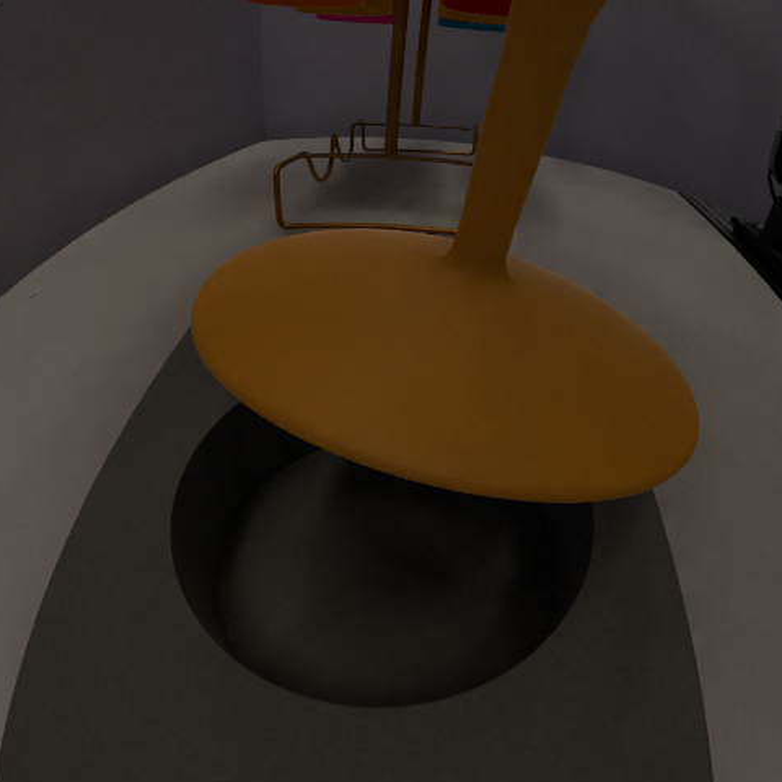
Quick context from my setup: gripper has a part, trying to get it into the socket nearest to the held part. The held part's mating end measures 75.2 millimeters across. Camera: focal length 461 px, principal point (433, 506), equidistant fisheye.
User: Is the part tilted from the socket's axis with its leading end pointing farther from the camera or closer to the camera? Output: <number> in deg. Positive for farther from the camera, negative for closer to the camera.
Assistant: -6
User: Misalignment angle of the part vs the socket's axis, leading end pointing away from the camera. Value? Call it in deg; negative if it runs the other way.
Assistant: -6
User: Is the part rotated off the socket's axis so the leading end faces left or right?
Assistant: left
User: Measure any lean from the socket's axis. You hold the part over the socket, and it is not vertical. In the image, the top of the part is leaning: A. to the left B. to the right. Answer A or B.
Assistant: B
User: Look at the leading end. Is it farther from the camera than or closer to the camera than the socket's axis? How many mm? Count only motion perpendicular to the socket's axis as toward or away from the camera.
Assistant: 7.8 mm farther
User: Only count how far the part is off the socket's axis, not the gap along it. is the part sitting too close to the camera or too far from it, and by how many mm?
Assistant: too far from the camera, 7.8 mm
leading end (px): (461, 313)
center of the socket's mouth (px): (380, 483)
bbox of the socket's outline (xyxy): [170, 355, 593, 707]
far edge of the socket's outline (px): (395, 355)
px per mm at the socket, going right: 5.5
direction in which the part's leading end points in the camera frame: [-0.21, 0.66, 0.72]
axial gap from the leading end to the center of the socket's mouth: 31.1 mm
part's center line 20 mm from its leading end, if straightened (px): (477, 183)
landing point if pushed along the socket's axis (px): (444, 454)
